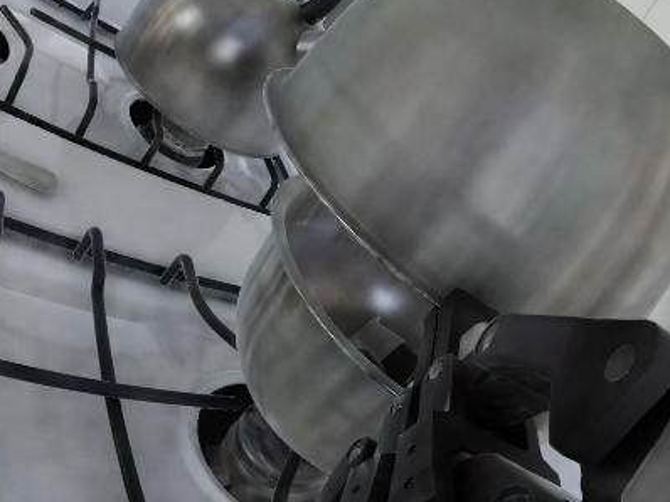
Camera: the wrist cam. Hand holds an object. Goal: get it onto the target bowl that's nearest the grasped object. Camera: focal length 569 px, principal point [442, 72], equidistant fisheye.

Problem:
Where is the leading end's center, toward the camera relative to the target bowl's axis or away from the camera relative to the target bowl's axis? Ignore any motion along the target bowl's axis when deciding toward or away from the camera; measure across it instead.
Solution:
Away
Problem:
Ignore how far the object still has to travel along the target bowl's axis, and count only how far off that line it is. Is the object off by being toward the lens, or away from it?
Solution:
Away from the lens, 11.6 mm.
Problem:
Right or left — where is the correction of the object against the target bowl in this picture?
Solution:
Right
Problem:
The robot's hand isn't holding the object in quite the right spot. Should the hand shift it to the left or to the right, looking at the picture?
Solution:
It should shift it to the right.
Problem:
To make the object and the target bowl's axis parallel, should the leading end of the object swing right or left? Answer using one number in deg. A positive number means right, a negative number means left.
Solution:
0
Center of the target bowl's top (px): [435, 295]
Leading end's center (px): [456, 210]
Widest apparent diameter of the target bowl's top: 377 px
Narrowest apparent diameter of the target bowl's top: 154 px
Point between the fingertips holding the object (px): [469, 317]
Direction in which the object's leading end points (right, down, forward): [-0.61, 0.79, 0.08]
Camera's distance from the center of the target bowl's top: 27.5 cm
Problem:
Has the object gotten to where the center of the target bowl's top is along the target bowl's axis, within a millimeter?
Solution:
No
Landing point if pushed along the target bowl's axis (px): [411, 262]
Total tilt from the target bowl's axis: 0 degrees
